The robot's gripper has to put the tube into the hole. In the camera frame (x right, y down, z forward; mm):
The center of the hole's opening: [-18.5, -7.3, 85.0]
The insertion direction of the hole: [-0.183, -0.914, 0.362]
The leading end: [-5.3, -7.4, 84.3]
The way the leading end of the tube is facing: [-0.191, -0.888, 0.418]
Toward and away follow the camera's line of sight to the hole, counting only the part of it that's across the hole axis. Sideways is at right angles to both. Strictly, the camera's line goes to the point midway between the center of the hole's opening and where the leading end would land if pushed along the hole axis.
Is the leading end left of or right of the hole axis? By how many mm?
right, 12.8 mm
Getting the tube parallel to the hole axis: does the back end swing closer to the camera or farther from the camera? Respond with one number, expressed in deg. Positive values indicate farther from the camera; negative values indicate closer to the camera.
+4
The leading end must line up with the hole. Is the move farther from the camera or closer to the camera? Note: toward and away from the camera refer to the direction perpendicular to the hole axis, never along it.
farther
